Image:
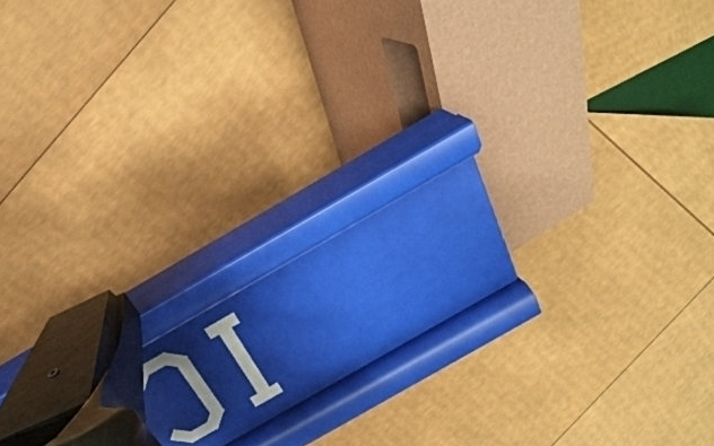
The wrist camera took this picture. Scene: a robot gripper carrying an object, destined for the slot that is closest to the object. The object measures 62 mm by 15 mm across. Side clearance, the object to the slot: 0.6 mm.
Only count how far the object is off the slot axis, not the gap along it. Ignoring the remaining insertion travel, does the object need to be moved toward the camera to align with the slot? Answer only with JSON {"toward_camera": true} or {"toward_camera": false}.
{"toward_camera": false}
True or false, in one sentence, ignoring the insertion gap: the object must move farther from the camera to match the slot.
True, it must move farther from the camera.
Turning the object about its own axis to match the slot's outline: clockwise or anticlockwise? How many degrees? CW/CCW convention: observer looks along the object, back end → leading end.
6° clockwise
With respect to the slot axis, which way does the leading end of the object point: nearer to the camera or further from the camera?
Nearer
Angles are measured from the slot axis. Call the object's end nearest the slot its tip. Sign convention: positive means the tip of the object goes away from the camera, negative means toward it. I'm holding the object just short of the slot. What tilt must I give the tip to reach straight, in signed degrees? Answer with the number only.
11
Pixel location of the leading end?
(494, 214)
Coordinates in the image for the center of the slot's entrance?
(420, 141)
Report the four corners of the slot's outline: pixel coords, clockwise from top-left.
(380, 36), (416, 45), (456, 237), (423, 217)
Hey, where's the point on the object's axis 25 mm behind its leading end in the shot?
(409, 263)
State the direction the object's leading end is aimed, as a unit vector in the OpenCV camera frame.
[0.86, -0.50, -0.05]
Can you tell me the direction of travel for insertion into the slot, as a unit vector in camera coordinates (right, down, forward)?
[0.86, -0.49, 0.14]
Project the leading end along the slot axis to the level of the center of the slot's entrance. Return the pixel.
(507, 206)
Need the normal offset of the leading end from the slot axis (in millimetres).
34.6
